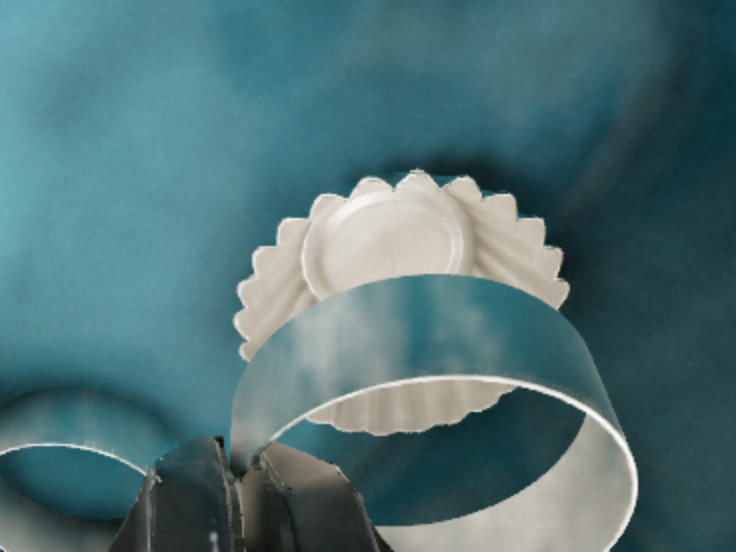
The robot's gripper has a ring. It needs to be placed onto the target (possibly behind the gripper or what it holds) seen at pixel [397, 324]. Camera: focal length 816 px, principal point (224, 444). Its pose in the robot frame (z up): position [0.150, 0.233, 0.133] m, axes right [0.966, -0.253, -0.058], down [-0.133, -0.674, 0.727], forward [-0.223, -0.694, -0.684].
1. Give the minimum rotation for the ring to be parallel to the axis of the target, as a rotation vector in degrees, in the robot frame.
[0, -1, 0]

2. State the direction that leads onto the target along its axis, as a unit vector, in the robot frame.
[0.00, 0.00, -1.00]

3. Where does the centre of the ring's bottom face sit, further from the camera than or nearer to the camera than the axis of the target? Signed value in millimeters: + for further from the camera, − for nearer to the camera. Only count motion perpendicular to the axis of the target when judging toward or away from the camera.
-7.4

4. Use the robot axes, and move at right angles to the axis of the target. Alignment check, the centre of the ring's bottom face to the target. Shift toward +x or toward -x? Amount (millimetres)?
+x, 0.3 mm

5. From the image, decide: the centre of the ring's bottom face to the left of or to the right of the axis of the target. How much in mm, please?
Left, 0.3 mm

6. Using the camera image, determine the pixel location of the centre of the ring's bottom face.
(408, 420)

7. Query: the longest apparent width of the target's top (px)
337 px

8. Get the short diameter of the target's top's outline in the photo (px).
258 px

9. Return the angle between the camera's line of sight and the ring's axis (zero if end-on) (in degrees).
46°

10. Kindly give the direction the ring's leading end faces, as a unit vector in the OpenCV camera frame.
[0.04, -0.73, 0.69]

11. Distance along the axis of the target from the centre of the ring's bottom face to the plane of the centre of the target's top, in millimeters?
29.7 mm

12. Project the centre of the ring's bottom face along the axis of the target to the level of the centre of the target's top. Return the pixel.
(390, 288)

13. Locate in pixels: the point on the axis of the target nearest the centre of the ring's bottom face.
(415, 457)

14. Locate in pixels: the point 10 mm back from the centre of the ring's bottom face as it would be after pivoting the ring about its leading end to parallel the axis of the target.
(415, 477)

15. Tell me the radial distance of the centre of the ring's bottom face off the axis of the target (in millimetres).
7.4 mm
